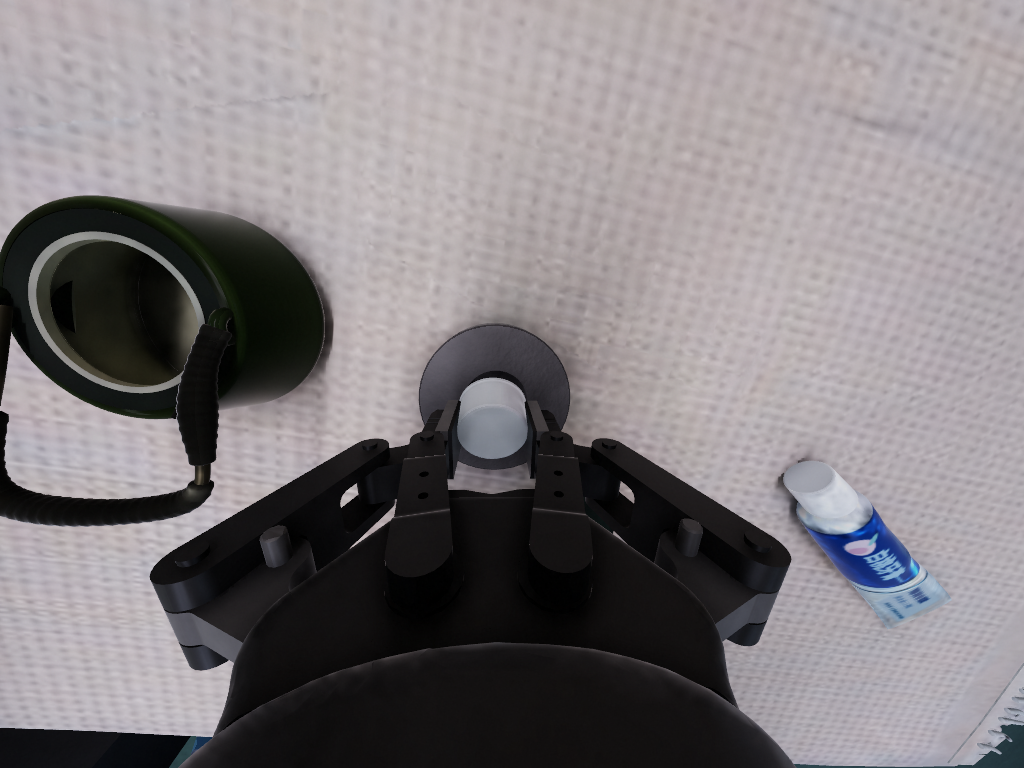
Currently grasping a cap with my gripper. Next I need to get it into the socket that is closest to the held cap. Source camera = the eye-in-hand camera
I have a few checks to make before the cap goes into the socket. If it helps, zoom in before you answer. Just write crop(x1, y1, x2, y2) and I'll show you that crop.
crop(440, 320, 560, 440)
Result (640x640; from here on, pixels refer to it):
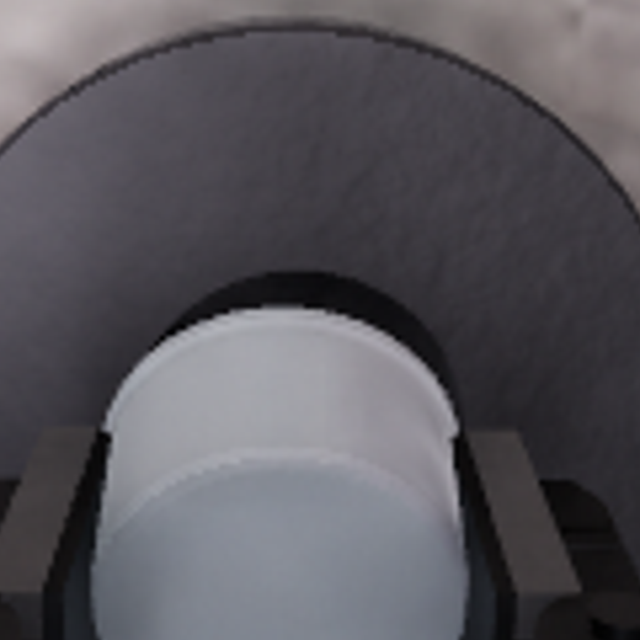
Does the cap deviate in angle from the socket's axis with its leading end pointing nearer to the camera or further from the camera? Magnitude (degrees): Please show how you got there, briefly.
Leading end at [282, 459]
20 mm back along its center line: [280, 598]
If it were straight, that would be at [284, 533]
The difference has a component of 68.9 px further from the camera
At about 11.15 px/mm, that's 68.9 / 11.15 = 6.2 mm
Its rear end leans asin(6.2 / 20) = 18° that way, so its leading end points nearer to the camera
=> 18 degrees nearer
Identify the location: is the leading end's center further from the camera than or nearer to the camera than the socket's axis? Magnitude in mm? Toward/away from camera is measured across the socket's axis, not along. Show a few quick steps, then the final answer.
Leading end at [282, 459], socket at [297, 435]
Gap along the axis ≈ 14.6 mm
Pushed straight in, it lands at [280, 416]
Its miss has a component of 19.2 px nearer to the camera
Scale that way ≈ 9.21 px/mm
Offset = 19.2 / 9.21 = 2.1 mm
=> 2.1 mm nearer
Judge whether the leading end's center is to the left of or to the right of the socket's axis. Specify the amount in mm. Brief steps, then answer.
Leading end at [282, 459], socket at [297, 435]
Gap along the axis ≈ 14.6 mm
Pushed straight in, it lands at [280, 416]
Its miss has a component of 16.0 px to the left
Scale that way ≈ 9.62 px/mm
Offset = 16.0 / 9.62 = 1.7 mm
=> 1.7 mm left
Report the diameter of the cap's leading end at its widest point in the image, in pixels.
359
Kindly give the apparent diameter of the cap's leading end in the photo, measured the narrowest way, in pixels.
290
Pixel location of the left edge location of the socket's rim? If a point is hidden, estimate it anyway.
[128, 444]
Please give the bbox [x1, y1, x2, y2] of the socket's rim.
[128, 270, 464, 592]
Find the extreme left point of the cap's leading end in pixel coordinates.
[102, 466]
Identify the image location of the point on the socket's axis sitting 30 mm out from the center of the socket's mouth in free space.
[304, 536]
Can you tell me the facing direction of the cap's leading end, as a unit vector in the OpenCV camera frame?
[-0.05, -0.53, 0.85]
